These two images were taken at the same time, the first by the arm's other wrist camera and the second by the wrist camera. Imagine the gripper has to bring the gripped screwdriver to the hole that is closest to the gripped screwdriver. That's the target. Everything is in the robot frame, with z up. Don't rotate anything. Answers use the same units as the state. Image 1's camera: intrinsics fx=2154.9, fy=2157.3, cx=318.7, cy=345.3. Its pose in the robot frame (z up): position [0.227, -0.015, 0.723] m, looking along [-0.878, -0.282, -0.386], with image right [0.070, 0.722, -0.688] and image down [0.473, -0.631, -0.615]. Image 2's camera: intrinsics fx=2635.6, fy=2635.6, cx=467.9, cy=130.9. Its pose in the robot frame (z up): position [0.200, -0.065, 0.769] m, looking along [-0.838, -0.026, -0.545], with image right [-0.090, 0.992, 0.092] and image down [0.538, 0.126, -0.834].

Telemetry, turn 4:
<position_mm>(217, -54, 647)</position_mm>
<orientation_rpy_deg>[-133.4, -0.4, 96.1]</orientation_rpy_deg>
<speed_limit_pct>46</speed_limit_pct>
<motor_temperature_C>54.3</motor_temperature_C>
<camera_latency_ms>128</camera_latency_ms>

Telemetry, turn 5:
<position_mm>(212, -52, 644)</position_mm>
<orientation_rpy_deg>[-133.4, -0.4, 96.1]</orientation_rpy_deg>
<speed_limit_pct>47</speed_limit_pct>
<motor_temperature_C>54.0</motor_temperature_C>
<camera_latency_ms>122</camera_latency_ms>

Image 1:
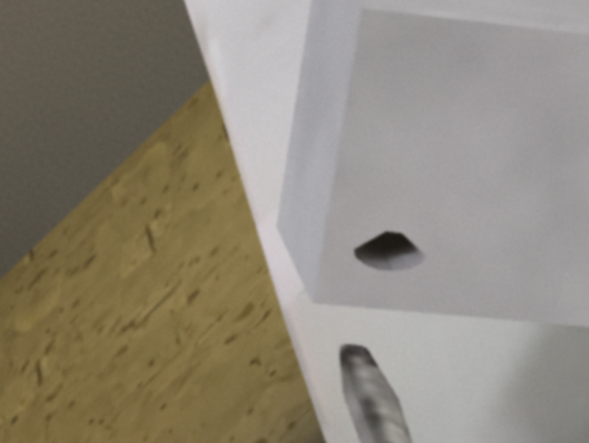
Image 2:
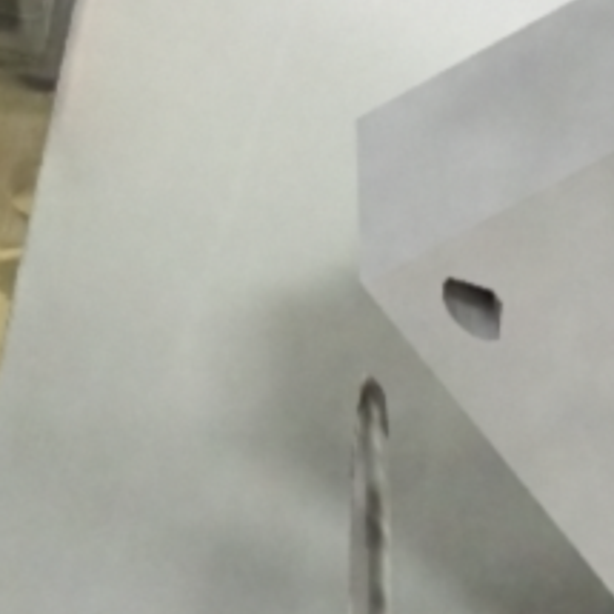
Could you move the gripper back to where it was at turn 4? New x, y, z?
(217, -54, 647)
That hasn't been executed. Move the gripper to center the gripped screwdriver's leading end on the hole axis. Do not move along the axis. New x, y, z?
(211, -43, 645)
